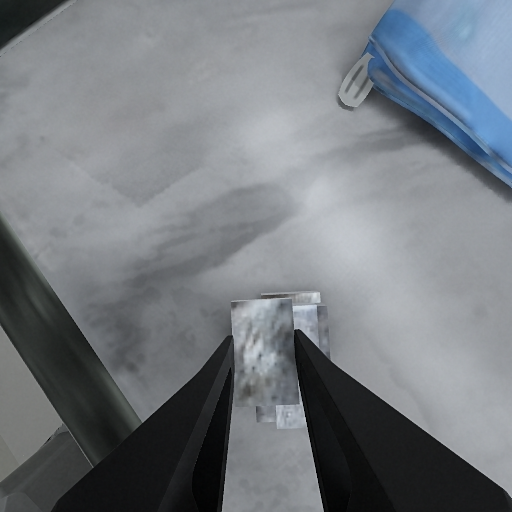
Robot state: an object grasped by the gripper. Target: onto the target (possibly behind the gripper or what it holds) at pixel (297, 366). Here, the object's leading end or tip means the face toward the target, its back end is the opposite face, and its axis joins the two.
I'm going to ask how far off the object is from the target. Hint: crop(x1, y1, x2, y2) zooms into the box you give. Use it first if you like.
crop(120, 200, 430, 510)
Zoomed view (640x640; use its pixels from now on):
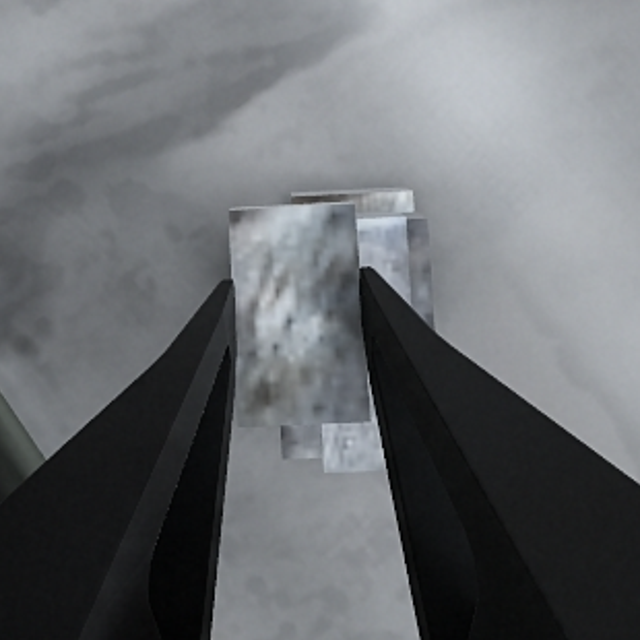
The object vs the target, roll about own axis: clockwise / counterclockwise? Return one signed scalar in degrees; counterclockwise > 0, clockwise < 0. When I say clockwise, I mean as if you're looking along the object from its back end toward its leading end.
1
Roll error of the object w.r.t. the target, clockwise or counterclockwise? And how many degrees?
1 degree counterclockwise
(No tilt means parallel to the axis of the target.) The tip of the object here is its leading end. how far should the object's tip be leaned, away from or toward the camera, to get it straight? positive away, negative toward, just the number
-3°
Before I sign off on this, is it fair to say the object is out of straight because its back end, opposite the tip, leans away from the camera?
No
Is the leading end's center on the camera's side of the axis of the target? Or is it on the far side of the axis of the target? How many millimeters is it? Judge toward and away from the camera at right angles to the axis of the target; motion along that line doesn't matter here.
21.8 mm to the camera's side
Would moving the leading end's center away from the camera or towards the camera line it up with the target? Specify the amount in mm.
21.8 mm away
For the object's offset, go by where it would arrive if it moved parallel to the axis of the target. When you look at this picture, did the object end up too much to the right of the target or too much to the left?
left
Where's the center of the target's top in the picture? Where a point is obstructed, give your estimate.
[365, 343]
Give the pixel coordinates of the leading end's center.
[297, 306]
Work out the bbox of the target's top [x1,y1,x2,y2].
[310, 216, 421, 473]
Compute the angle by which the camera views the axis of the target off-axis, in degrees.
27
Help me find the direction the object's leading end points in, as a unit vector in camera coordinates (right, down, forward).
[0.03, 0.09, 1.00]
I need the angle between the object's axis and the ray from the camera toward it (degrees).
18
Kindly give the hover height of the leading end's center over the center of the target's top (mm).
18.1
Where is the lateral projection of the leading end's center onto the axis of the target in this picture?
[377, 377]
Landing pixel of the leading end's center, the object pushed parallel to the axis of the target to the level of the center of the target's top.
[296, 282]
